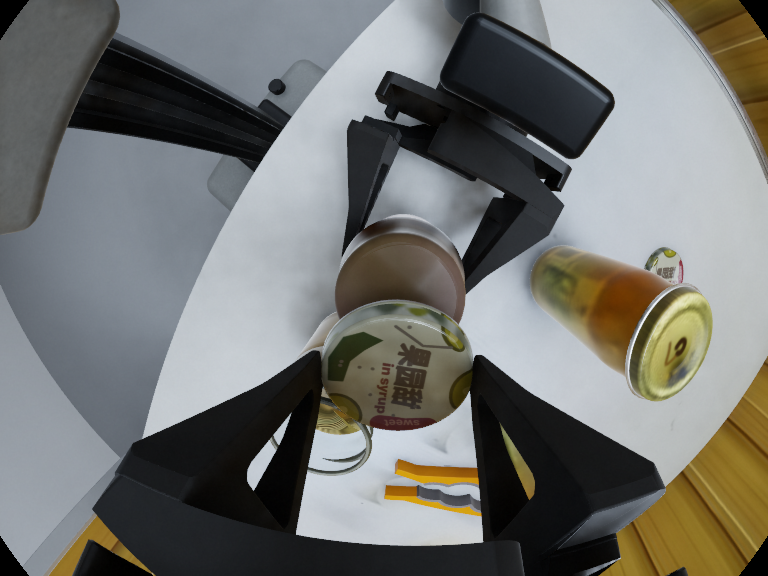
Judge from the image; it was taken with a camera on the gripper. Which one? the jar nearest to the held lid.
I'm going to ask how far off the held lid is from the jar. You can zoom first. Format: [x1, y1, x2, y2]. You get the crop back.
[250, 170, 580, 500]
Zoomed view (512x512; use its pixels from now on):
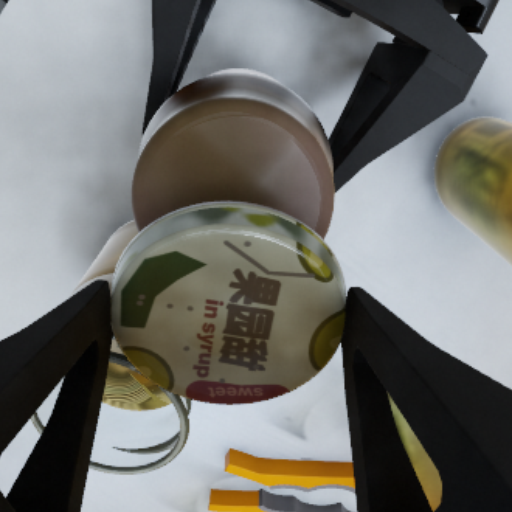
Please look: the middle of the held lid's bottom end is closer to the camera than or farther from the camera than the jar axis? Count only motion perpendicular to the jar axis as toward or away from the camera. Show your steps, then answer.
Leading end at (228, 304), jar at (232, 206)
Gap along the axis ≈ 8.4 mm
Pushed straight on, it lands at (229, 289)
Its miss has a component of 83.3 px farther from the camera
Scale that way ≈ 3.59 px/mm
Offset = 83.3 / 3.59 = 23.2 mm
Final answer: Farther
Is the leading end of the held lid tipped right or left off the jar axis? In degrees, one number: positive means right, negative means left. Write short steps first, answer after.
Leading end at (228, 304)
10 mm back along its center line: (227, 330)
If it were straight, that would be at (226, 325)
The difference has a component of 0.6 px right
At about 4.31 px/mm, that's 0.6 / 4.31 = 0.1 mm
Its back end leans asin(0.1 / 10) = 1° that way, so its leading end points left
Final answer: -1
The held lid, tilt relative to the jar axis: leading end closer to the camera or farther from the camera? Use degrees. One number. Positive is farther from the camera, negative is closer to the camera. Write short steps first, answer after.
Leading end at (228, 304)
10 mm back along its center line: (227, 330)
If it were straight, that would be at (226, 325)
The difference has a component of 5.6 px farther from the camera
At about 3.62 px/mm, that's 5.6 / 3.62 = 1.5 mm
Its back end leans asin(1.5 / 10) = 9° that way, so its leading end points closer to the camera
Final answer: -9
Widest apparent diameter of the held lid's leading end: 232 px
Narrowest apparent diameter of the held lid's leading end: 185 px
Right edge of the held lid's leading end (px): (343, 310)
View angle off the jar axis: 17 degrees
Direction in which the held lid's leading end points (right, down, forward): [0.06, -0.40, 0.91]
